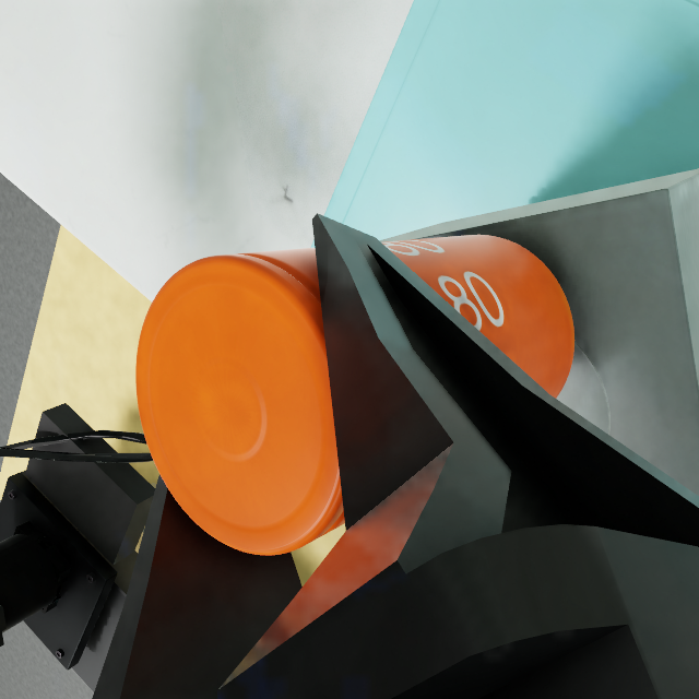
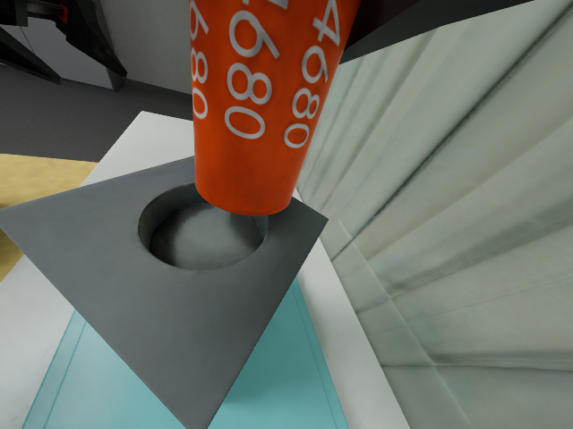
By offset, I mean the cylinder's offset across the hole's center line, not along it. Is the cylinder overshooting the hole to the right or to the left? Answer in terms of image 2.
right
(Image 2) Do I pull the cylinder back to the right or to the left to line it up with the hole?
left
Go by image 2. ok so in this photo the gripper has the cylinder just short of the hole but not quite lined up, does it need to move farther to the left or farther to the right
farther to the left
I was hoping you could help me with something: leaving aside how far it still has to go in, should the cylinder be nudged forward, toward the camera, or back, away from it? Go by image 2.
forward
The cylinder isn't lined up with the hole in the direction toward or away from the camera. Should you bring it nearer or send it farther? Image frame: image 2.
Nearer
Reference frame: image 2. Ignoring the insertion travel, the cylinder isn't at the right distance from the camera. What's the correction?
Bring it closer to the camera.
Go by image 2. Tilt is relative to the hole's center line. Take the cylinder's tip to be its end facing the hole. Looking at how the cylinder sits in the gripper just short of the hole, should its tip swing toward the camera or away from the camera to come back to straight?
Its tip should swing 8° away from the camera.
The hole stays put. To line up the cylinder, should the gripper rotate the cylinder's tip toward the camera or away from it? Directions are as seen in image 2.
Rotate the tip 8° away from the camera.
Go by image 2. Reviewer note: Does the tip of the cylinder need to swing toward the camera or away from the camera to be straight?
The tip needs to swing 8° away from the camera.
